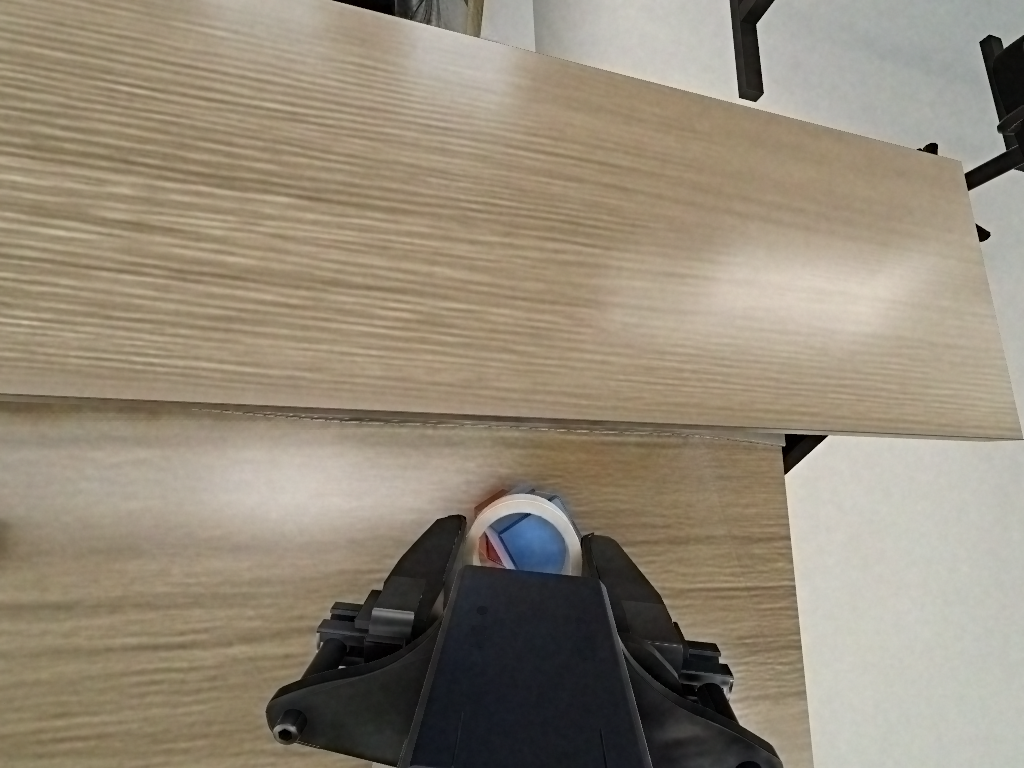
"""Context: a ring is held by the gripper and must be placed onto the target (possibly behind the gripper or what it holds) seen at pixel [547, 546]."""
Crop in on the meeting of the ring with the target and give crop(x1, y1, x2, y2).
crop(400, 400, 650, 650)
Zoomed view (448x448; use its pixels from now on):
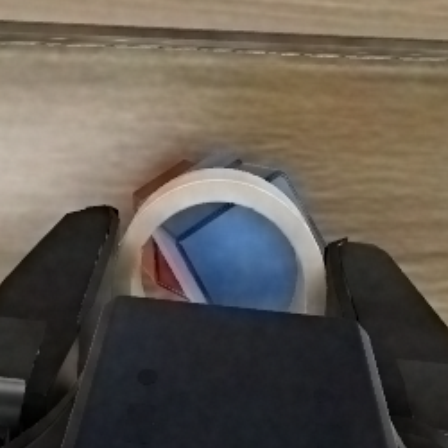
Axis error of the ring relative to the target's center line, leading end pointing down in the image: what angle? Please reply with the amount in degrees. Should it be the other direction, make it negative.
-5
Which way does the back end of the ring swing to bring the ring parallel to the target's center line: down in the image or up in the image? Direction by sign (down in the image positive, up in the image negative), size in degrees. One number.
-5
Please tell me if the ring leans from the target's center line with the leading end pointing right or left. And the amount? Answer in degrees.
14° right
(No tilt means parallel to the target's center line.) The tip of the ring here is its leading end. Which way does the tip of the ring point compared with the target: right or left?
Right
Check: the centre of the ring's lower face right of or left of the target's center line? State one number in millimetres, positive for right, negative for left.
-12
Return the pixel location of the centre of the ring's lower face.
(218, 268)
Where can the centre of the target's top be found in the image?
(263, 262)
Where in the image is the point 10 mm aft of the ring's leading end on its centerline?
(218, 283)
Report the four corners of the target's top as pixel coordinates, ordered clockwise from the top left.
(171, 240), (283, 165), (351, 284), (241, 366)
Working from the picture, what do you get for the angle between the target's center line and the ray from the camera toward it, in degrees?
20
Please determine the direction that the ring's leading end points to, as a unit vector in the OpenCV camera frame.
[0.03, 0.12, 0.99]
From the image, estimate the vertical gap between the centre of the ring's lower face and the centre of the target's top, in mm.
6
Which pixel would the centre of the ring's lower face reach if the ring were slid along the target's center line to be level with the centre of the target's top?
(211, 262)
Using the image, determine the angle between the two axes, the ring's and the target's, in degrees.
15
